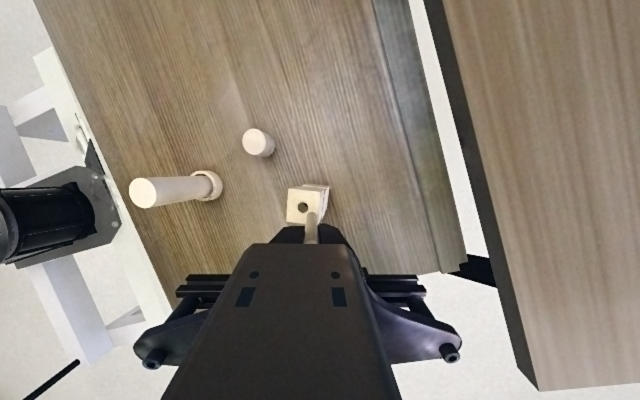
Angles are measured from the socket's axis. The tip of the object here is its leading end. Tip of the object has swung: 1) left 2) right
1
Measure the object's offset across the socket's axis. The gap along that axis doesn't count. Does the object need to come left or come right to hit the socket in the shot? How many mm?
Left, 9.8 mm
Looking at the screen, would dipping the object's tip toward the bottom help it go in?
Yes
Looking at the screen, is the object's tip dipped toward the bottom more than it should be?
No
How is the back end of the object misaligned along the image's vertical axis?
Tilted down
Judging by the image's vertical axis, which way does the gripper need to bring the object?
Up
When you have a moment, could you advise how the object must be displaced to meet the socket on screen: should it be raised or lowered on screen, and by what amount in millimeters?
Raised, 4.8 mm
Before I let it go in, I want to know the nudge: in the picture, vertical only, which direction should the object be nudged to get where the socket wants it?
Up
